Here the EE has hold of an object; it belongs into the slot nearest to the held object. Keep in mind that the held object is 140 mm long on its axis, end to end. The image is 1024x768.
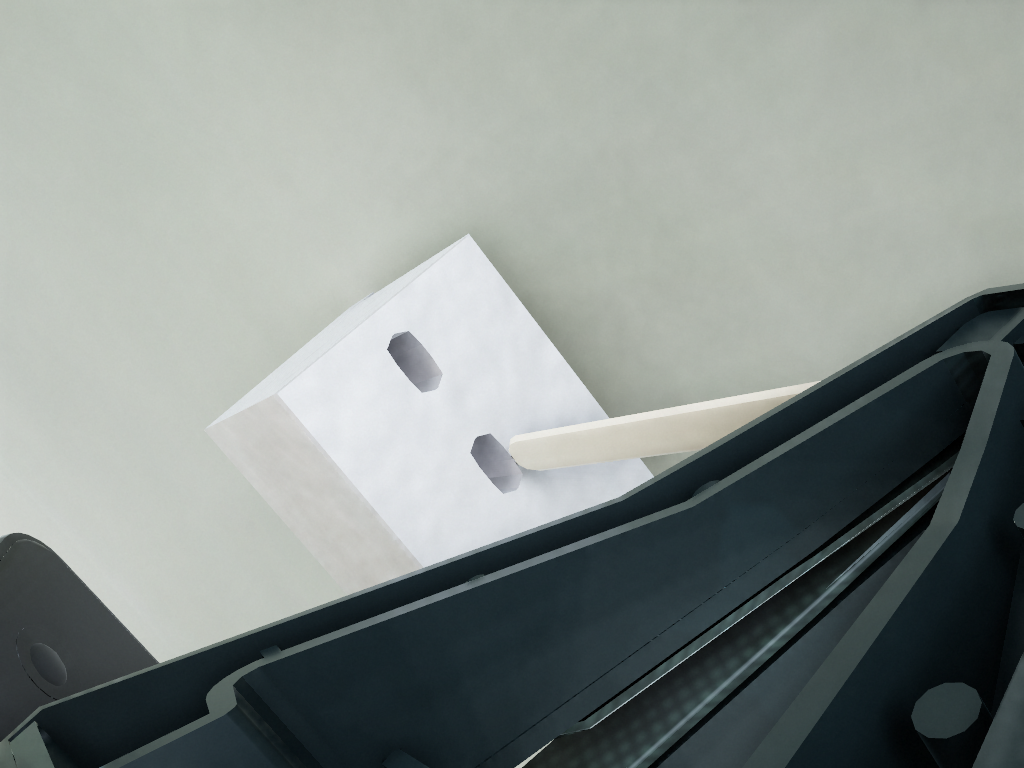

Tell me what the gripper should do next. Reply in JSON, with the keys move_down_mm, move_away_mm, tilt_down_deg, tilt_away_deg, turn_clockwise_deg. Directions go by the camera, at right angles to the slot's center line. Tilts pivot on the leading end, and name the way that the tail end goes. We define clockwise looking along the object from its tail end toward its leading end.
{"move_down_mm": 0.7, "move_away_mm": -1.8, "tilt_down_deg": 0, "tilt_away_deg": -11, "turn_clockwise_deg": 0}
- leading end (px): [514, 455]
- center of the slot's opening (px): [496, 463]
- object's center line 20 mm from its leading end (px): [619, 438]
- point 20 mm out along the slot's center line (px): [573, 452]
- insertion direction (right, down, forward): [-0.45, 0.13, 0.88]
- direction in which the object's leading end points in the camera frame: [-0.61, 0.15, 0.77]
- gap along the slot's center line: 1.7 mm
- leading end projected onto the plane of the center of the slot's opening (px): [508, 456]
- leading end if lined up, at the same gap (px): [502, 462]
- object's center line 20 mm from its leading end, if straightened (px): [593, 443]
